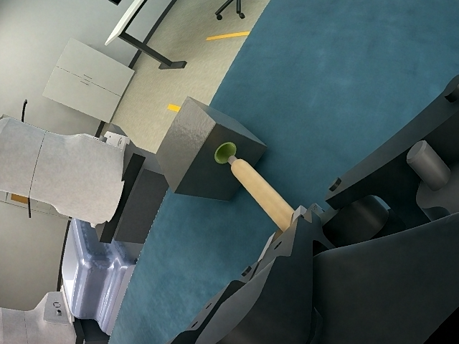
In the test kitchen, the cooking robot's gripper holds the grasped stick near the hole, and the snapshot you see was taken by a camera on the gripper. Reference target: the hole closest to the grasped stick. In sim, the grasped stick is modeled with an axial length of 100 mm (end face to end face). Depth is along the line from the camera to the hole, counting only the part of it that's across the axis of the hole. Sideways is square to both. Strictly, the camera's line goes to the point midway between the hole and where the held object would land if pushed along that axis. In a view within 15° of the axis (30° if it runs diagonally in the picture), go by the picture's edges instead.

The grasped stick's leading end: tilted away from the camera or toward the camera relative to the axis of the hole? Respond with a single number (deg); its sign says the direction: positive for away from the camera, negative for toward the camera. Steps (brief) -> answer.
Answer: If it were straight, the grasped stick would be seen about 48° from end-on
It's seen about 52° from end-on
Its rear end leans 52 - 48 = 4° away from the camera, so its leading end points toward the camera
Answer: -4
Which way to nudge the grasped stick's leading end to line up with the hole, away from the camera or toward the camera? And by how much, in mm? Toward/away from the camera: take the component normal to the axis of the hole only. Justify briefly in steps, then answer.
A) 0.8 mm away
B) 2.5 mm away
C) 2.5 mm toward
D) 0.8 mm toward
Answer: Leading end at (230, 158), hole at (225, 153)
Gap along the axis ≈ 4.6 mm
Pushed straight in, it lands at (227, 154)
Its miss has a component of 2.4 px away from the camera
Scale that way ≈ 0.97 px/mm
Offset = 2.4 / 0.97 = 2.5 mm
Answer: C
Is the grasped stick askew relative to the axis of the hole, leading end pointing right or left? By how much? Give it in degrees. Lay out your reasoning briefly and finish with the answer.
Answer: Leading end at (230, 158)
50 mm back along its center line: (276, 207)
If it were straight, that would be at (273, 206)
The difference has a component of 1.0 px right
At about 1.72 px/mm, that's 1.0 / 1.72 = 0.6 mm
Its rear end leans asin(0.6 / 50) = 1° that way, so its leading end points left
Answer: left, 1 degree
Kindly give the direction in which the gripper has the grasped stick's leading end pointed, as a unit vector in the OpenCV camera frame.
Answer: [-0.53, -0.61, 0.59]
